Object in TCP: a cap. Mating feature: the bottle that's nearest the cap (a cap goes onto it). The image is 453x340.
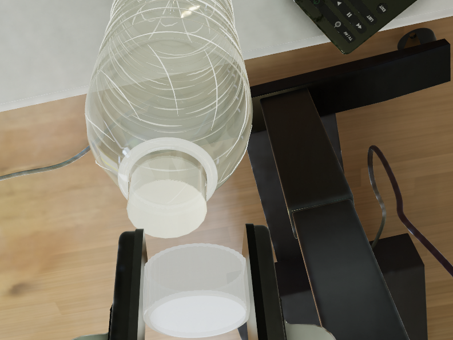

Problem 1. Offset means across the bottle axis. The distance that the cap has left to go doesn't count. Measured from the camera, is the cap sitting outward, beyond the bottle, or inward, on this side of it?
Outward
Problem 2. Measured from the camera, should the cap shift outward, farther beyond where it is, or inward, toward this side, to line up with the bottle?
Inward
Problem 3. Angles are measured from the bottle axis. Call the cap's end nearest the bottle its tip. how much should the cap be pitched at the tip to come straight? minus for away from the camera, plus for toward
-12.5°
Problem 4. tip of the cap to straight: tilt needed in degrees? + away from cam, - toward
+12.5°
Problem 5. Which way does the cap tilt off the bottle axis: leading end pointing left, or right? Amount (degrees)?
Left, 0.6 deg
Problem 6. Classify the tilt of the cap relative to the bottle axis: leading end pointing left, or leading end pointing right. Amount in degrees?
Left, 0.6 deg
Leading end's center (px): [196, 270]
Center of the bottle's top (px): [167, 210]
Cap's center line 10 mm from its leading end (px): [197, 304]
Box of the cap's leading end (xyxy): [142, 242, 248, 294]
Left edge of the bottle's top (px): [126, 210]
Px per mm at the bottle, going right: 3.4
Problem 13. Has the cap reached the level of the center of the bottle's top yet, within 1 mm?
No
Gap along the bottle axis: 19 mm
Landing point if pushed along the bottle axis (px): [194, 221]
